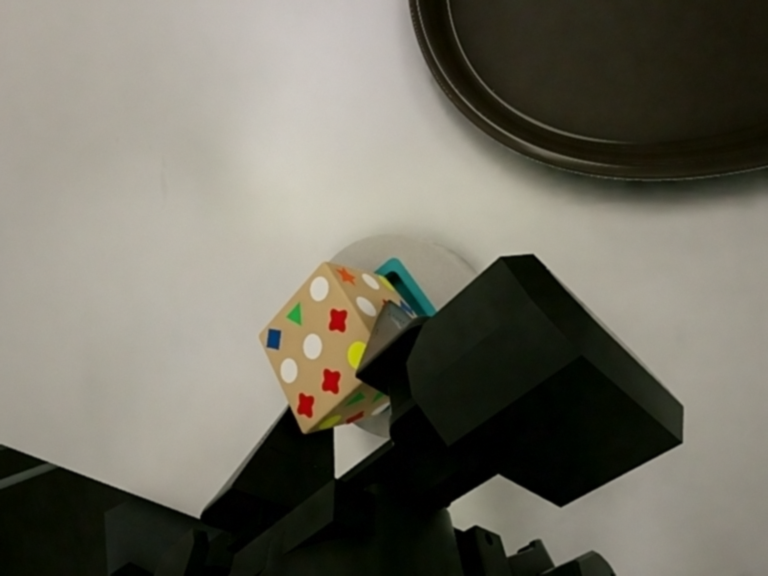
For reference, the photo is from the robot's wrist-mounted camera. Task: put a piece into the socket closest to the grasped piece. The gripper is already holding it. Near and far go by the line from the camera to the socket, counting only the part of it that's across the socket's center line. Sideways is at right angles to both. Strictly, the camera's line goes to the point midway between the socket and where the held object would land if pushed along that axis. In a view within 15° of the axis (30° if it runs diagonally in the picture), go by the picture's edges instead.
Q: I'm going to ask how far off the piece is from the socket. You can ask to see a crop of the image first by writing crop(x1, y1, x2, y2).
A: crop(280, 210, 500, 430)
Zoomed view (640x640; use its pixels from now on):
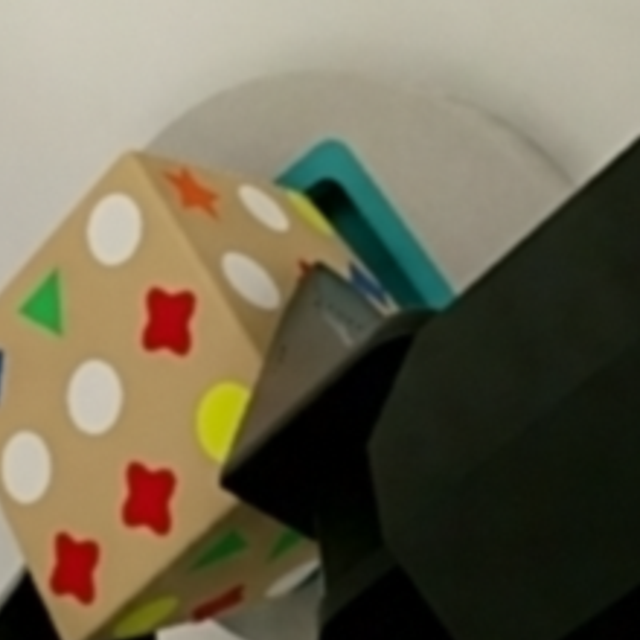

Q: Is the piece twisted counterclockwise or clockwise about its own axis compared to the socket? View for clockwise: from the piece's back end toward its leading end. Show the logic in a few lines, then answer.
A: Across its leading end, its midline runs from (223, 290) to (381, 506)
Matched to the socket, that would run from (235, 278) to (367, 518)
So it's rolled about 8° counterclockwise
So: counterclockwise

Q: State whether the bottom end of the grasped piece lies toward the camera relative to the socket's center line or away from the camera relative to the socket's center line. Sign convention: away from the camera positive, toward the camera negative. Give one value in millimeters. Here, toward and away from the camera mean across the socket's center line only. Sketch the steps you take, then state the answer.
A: Leading end at (297, 391), socket at (307, 369)
Gap along the axis ≈ 6.8 mm
Pushed straight in, it lands at (313, 386)
Its miss has a component of 0.4 px toward the camera
Scale that way ≈ 4.35 px/mm
Offset = 0.4 / 4.35 = 0.1 mm
So: -0.1

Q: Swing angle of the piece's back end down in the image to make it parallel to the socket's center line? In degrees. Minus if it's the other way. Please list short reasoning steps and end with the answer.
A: Leading end at (297, 391)
50 mm back along its center line: (123, 397)
If it were straight, that would be at (151, 446)
The difference has a component of 55.3 px up in the image
At about 6.43 px/mm, that's 55.3 / 6.43 = 8.6 mm
Its back end leans asin(8.6 / 50) = 10° that way, so its leading end points down in the image
So: +10

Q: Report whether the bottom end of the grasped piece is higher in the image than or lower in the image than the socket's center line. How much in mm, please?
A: 3.5 mm lower

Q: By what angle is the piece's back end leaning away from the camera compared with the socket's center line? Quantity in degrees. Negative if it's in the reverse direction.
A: +3

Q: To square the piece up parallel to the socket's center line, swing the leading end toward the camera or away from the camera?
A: away
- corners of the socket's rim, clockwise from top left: (138, 335), (327, 164), (506, 411), (287, 568)
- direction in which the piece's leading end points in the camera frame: [0.55, 0.11, 0.83]
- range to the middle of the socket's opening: 22.0 cm
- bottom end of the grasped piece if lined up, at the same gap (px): (291, 375)
